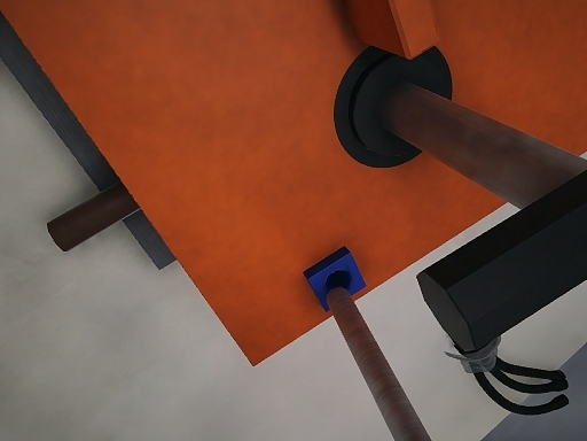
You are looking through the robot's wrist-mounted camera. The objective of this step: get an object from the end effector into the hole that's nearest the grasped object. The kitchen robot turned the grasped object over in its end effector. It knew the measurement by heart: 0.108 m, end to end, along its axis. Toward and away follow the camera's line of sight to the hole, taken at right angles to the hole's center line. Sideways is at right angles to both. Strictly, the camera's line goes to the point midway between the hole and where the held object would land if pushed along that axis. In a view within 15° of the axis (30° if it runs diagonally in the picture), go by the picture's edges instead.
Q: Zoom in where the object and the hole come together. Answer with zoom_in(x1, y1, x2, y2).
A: zoom_in(280, 240, 400, 360)
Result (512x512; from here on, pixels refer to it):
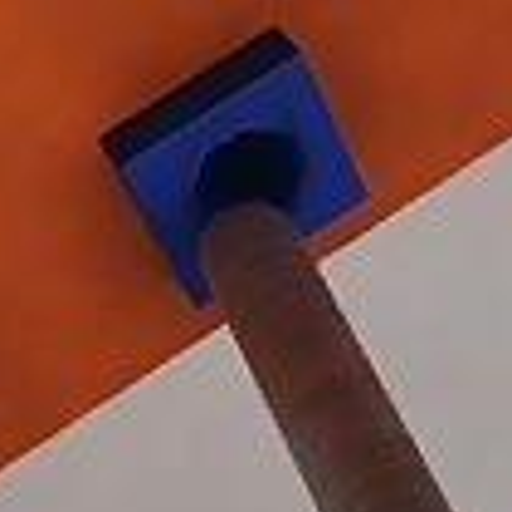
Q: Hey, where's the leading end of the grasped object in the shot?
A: (234, 223)
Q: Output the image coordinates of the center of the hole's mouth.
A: (249, 184)
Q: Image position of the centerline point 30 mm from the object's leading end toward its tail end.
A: (366, 476)
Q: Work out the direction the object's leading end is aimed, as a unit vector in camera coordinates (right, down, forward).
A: [-0.24, -0.47, 0.85]
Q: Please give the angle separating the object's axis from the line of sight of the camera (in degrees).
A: 40°
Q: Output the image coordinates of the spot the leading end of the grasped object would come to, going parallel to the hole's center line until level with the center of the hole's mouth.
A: (217, 201)
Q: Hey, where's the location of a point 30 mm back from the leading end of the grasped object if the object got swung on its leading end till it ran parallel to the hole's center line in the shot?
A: (421, 456)
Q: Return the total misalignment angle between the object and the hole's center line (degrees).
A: 8°
